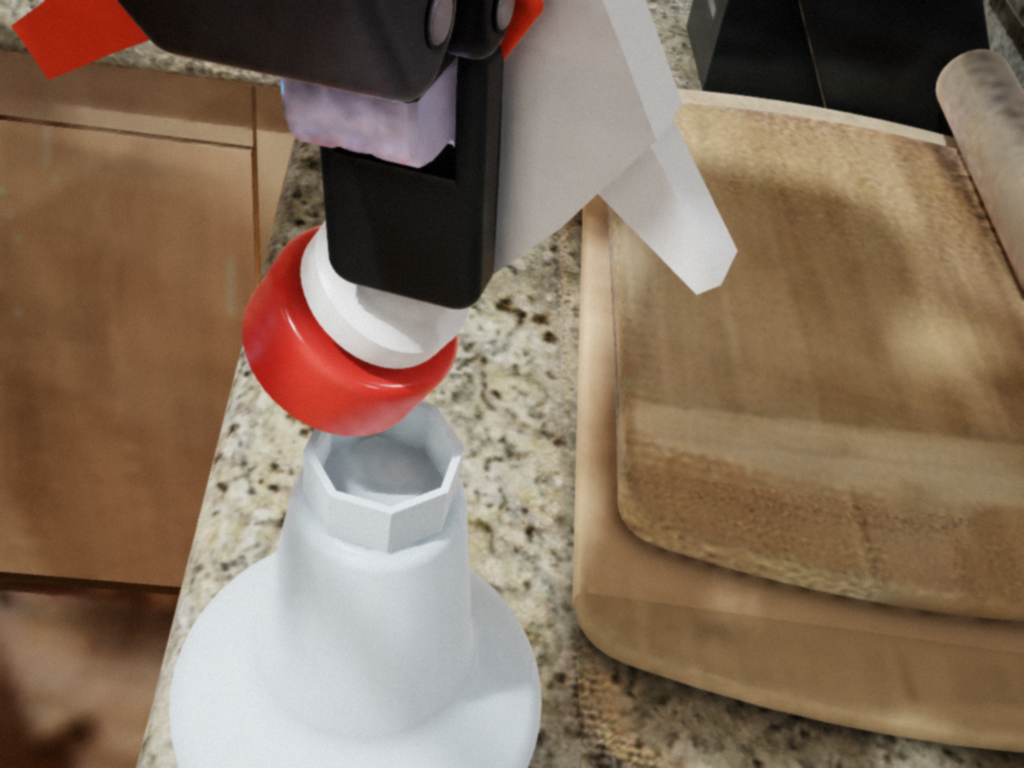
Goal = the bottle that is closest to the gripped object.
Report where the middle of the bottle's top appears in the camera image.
[385, 448]
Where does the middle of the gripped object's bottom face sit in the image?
[336, 348]
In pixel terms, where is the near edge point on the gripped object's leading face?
[321, 430]
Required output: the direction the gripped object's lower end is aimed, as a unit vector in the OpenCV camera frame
[-0.53, 0.46, 0.72]
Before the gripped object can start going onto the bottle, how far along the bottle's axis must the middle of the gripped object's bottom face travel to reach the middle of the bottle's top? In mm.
12.6 mm
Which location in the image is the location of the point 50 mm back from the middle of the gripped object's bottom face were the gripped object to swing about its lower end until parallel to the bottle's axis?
[348, 90]
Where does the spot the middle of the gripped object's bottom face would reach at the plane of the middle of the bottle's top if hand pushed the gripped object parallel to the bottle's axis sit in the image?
[333, 398]
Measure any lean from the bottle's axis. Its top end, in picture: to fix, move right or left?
left
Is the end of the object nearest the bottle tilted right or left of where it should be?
left
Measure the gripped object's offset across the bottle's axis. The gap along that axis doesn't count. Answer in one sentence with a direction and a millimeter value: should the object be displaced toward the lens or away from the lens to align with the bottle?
It should be displaced 10.7 mm toward the lens.
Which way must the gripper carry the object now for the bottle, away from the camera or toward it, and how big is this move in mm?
Toward the camera, 10.7 mm.
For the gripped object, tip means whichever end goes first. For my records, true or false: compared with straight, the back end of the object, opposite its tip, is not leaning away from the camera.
True
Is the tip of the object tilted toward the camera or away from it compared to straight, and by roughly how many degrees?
Away from the camera, 11°
